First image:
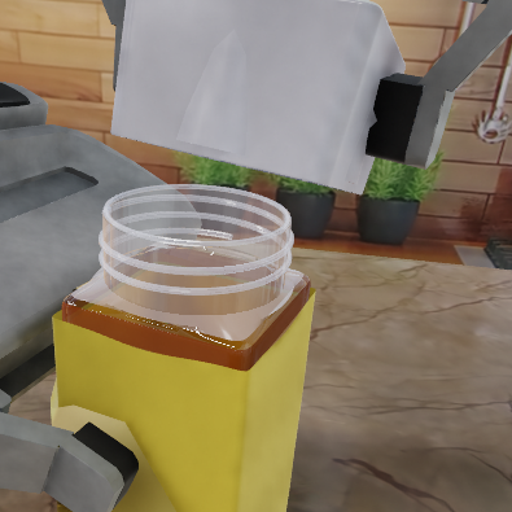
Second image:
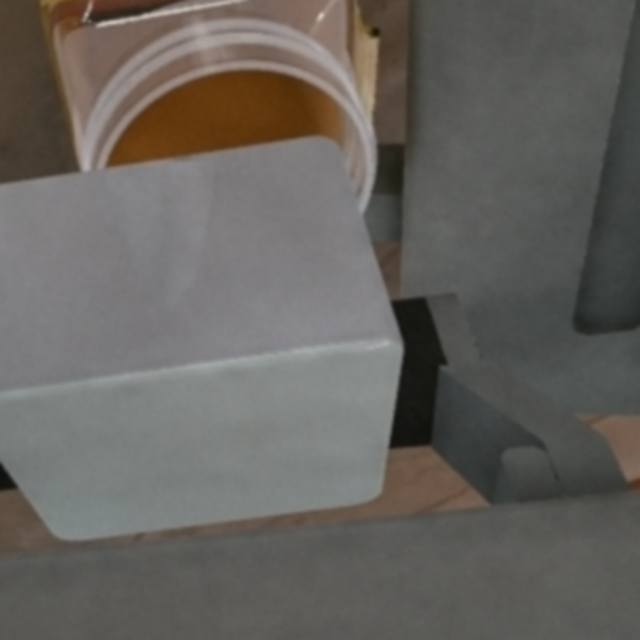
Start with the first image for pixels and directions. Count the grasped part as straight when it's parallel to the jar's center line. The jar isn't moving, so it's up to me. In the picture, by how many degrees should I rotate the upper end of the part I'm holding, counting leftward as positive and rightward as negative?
9.5°

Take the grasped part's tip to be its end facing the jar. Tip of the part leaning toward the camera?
Yes

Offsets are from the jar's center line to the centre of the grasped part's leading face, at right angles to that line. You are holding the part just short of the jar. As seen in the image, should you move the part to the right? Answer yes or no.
No

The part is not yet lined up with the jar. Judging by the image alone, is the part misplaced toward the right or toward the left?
Toward the right

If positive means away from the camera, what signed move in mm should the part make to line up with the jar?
+2 mm

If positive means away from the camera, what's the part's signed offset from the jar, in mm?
-2 mm

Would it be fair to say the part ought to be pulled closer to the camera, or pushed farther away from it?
pushed
